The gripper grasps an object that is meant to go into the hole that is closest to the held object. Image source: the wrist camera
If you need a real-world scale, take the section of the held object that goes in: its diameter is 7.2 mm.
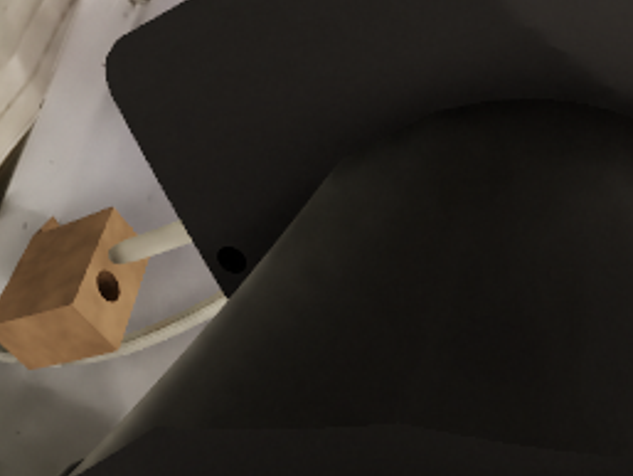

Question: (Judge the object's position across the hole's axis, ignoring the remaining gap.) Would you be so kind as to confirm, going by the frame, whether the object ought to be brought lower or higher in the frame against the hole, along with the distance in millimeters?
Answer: Lower, 8.3 mm

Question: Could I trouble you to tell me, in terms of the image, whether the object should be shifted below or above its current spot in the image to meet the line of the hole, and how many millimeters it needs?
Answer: Below, 8.3 mm

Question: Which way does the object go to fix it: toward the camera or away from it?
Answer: Toward the camera, 5.4 mm.

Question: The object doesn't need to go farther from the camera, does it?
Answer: No, it doesn't.

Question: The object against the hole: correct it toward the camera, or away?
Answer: toward the camera
